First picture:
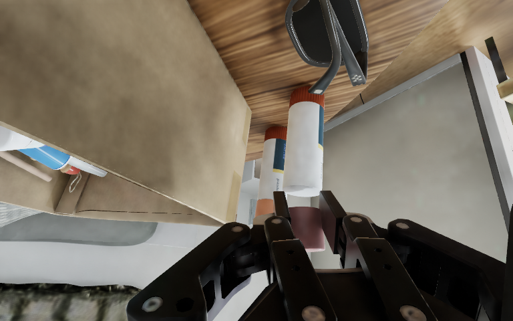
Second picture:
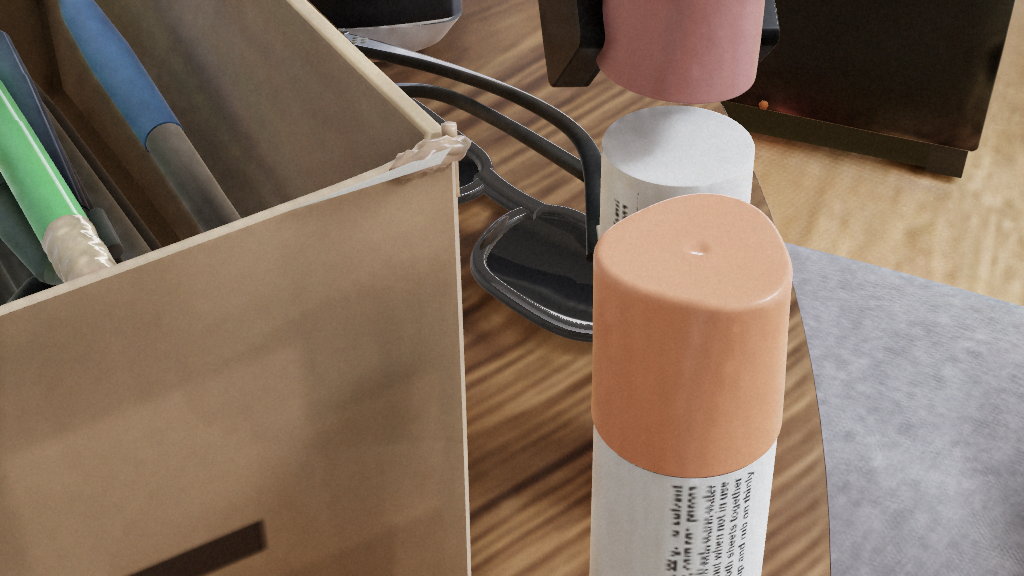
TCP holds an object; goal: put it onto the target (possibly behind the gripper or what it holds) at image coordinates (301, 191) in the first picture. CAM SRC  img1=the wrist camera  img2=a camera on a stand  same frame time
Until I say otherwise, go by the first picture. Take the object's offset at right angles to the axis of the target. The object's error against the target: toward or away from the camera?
Toward
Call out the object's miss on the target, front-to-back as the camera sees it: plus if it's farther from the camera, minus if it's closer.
-3 mm
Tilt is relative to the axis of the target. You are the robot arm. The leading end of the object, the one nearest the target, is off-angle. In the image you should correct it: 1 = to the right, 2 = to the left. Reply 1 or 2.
1
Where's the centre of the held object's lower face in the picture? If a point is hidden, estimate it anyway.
(300, 211)
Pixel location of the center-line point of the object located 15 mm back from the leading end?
(301, 234)
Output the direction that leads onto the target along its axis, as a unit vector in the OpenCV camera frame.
[0.12, -0.92, 0.38]
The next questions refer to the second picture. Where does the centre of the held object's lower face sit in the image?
(675, 65)
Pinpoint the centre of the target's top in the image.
(677, 144)
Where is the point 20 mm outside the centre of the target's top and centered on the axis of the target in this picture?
(683, 42)
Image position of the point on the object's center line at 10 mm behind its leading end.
(683, 12)
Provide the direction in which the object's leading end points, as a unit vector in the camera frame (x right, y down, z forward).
[-0.08, 0.82, 0.57]
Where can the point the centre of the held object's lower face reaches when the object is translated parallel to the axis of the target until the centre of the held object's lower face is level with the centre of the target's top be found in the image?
(671, 136)
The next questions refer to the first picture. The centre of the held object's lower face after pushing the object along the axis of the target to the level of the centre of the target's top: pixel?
(301, 190)
